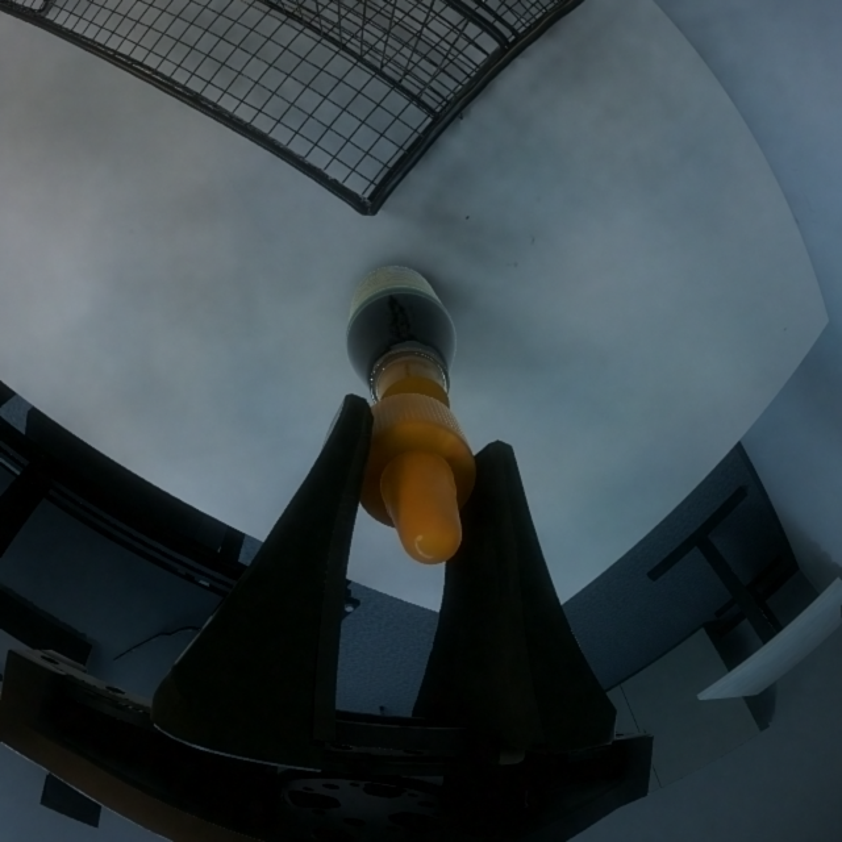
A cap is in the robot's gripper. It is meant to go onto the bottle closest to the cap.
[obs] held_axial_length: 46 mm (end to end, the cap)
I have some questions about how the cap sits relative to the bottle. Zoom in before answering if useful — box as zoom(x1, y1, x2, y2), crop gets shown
zoom(150, 250, 580, 680)
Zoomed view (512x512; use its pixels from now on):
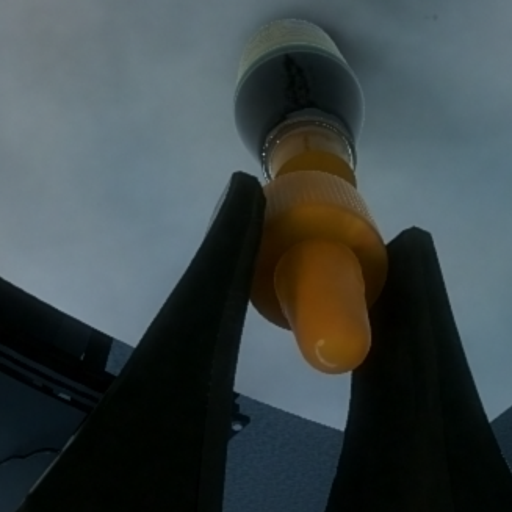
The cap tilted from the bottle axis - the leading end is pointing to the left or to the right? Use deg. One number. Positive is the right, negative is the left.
-3.2
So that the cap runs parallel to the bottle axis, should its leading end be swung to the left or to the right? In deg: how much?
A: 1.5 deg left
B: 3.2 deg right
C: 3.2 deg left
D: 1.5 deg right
B
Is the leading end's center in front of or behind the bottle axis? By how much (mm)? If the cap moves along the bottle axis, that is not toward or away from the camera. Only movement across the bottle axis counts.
in front, 6.9 mm
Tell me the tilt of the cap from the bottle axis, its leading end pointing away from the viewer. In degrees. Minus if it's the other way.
8.2
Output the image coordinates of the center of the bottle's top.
x=314, y=189
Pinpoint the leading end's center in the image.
x=305, y=233
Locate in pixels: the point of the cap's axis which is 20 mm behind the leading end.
x=317, y=276
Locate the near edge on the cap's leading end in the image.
x=293, y=170
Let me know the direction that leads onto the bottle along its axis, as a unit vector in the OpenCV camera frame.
[-0.11, -0.50, 0.86]
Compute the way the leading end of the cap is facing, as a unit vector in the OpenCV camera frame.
[-0.14, -0.36, 0.92]
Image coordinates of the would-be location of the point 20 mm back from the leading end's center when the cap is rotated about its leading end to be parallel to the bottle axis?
x=313, y=288
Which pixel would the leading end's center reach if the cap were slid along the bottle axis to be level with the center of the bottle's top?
x=296, y=171
